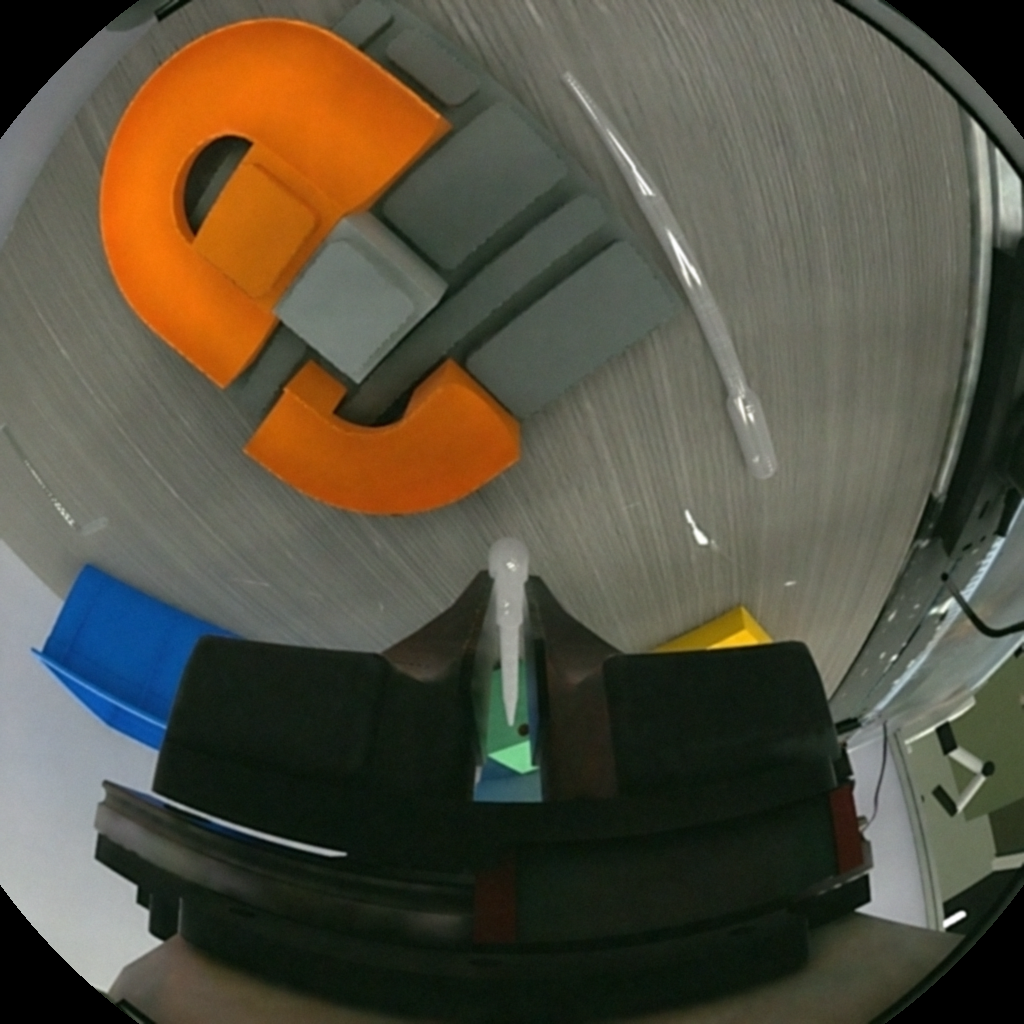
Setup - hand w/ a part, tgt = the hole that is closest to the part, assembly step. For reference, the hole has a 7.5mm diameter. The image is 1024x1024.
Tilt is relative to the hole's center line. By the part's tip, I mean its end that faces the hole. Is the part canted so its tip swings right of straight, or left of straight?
Left
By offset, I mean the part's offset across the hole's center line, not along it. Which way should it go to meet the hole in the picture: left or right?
Right
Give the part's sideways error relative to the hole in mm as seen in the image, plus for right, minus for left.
-7.4 mm
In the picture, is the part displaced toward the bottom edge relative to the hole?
No
